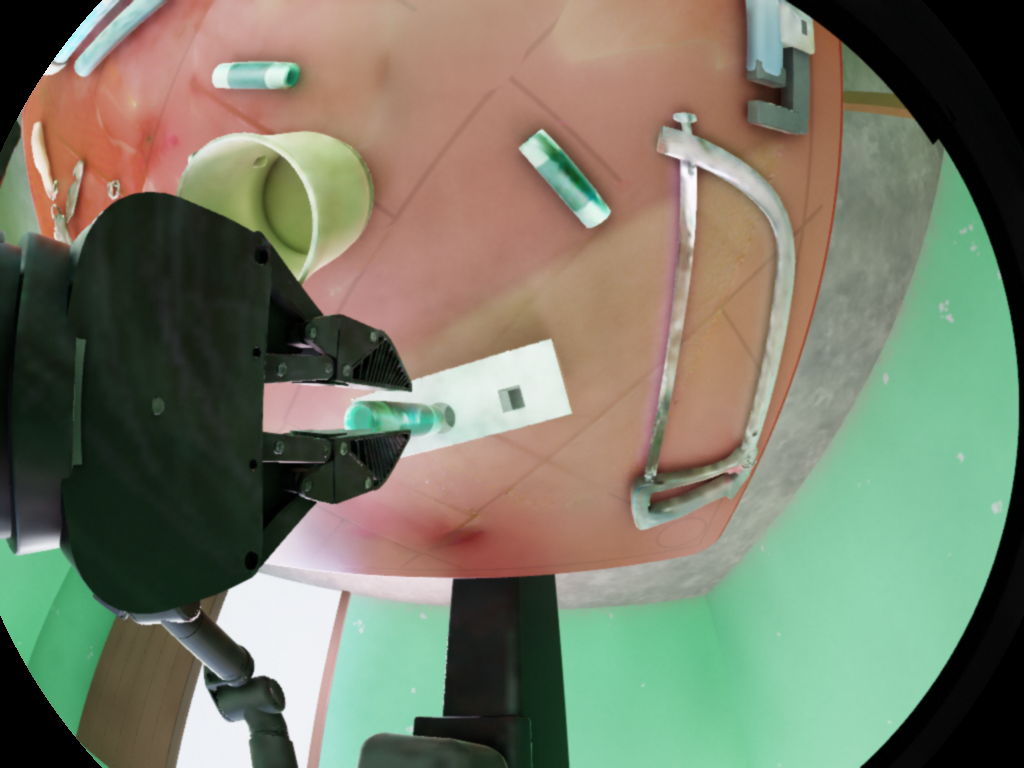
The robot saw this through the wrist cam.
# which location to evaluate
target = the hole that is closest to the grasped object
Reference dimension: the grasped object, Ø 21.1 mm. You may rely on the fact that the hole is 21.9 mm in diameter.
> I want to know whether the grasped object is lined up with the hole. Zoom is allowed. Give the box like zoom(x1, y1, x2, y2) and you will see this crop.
zoom(360, 360, 480, 480)
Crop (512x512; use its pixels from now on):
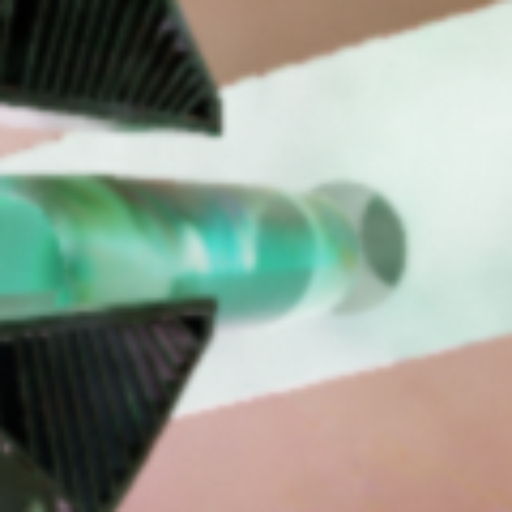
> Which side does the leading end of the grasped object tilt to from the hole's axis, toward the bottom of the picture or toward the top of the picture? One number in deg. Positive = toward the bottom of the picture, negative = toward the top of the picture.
+3
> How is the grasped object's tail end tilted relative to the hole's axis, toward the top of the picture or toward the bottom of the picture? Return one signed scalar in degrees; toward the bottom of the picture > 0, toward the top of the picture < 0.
-3
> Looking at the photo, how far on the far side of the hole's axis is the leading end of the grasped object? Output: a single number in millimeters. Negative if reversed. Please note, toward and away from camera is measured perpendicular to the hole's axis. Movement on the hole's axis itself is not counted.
+4
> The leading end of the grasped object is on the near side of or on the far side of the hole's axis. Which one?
far side
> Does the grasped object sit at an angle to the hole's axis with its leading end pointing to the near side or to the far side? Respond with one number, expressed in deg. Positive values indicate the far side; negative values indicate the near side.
+1
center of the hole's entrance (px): [343, 247]
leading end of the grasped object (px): [304, 254]
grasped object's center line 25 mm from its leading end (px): [243, 256]
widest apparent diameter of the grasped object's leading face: 124 px
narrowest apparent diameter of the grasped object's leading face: 115 px
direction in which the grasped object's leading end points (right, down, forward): [0.16, 0.07, 0.99]
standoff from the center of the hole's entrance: 8 mm
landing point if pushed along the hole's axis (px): [321, 251]
